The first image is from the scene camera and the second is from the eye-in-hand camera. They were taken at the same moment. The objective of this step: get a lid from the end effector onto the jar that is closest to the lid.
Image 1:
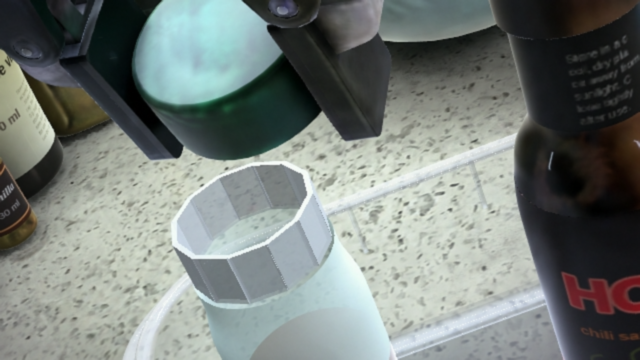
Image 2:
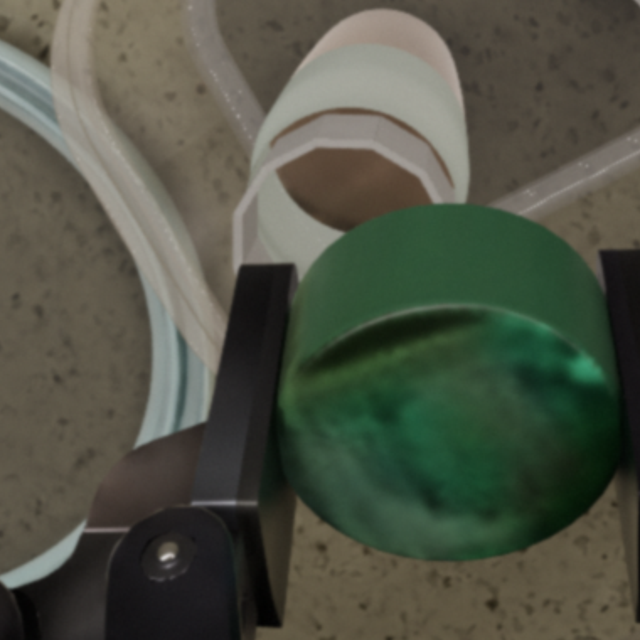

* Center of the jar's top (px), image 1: (240, 207)
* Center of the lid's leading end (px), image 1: (256, 79)
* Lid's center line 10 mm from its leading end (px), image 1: (235, 49)
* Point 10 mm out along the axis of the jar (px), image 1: (224, 175)
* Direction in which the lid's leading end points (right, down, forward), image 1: [0.39, 0.54, 0.74]
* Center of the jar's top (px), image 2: (342, 246)
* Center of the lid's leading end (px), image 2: (448, 332)
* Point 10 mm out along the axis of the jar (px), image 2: (335, 272)
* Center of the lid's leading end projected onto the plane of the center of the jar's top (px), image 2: (450, 235)
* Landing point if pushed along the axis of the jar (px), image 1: (308, 198)
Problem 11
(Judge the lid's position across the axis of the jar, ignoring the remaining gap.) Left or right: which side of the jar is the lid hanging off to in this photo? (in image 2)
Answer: right
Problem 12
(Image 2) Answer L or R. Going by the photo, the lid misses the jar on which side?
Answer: R
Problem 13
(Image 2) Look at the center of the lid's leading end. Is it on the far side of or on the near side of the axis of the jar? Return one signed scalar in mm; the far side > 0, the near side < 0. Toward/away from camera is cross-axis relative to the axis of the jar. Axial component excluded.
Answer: -4.5
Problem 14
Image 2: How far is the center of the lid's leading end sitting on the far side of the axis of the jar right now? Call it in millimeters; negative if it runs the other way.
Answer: -4.5
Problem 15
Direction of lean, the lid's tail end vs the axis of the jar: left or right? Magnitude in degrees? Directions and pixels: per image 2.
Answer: 3.3° right
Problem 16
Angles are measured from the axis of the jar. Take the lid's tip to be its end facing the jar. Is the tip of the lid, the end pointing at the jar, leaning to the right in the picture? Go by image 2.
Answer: No
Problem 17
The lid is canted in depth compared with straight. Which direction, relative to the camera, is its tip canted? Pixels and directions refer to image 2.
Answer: Toward the camera
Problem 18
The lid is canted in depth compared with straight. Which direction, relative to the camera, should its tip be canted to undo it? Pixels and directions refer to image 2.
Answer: Away from the camera
